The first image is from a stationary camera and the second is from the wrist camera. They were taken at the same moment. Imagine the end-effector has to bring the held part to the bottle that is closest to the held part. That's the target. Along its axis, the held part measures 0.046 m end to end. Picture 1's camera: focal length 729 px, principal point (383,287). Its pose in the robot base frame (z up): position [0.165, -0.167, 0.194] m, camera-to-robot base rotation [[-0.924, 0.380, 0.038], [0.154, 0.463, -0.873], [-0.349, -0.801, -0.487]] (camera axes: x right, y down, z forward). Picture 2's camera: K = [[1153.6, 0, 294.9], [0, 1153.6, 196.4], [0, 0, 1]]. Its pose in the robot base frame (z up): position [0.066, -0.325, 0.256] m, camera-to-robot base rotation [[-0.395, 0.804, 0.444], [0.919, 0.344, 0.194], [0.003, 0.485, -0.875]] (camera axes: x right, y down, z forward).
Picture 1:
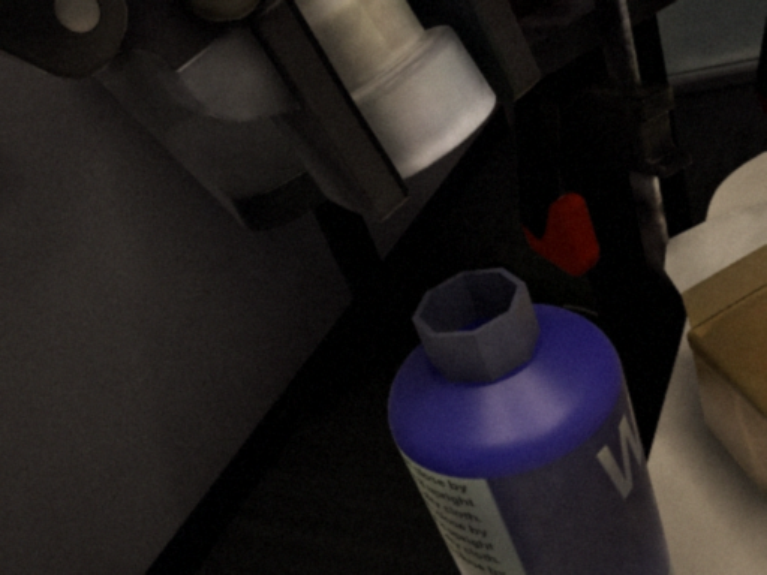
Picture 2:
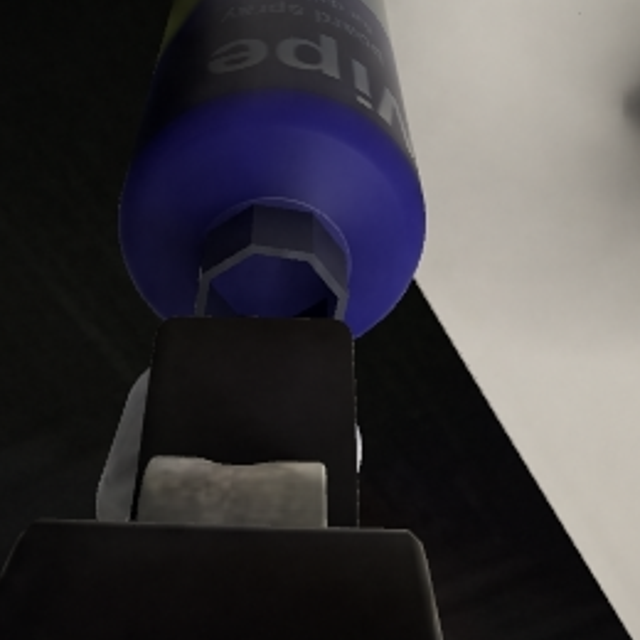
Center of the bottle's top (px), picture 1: (467,301)
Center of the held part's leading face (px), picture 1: (427,141)
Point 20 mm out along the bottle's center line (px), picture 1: (436,216)
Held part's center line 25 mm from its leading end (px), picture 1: (348,21)
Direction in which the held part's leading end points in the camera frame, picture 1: [0.56, 0.74, 0.38]
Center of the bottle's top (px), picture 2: (270,310)
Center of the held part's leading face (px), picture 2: (243,431)
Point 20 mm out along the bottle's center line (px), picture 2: (267,397)
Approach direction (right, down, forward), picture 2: [0.00, -0.48, 0.87]
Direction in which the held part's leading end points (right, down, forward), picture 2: [0.18, -0.61, 0.77]
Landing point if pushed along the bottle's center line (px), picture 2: (251,282)
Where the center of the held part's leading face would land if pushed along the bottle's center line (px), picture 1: (478,284)
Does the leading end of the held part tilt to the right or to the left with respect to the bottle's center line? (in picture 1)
Right
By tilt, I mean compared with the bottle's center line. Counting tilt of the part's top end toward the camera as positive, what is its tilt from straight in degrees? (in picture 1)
-5°
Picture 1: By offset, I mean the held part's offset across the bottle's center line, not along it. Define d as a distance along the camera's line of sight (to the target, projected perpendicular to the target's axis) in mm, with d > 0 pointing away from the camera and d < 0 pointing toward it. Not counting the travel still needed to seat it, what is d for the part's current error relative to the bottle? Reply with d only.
5
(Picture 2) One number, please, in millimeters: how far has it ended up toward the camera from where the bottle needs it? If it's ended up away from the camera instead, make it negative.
+5 mm
